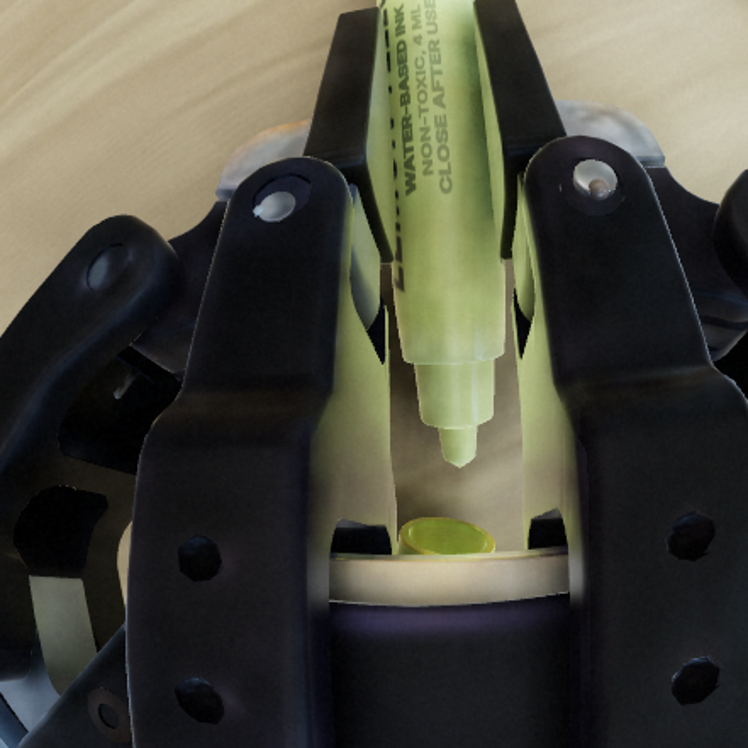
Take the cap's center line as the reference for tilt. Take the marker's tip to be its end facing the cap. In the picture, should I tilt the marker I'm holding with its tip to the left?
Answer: Yes
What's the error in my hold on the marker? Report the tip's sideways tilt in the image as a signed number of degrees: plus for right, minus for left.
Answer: 12°
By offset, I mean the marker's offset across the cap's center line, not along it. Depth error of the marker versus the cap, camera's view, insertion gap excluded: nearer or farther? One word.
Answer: farther
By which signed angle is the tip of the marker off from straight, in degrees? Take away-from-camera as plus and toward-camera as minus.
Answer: +4°
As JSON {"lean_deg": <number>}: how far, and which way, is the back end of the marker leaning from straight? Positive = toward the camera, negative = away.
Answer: {"lean_deg": 4}
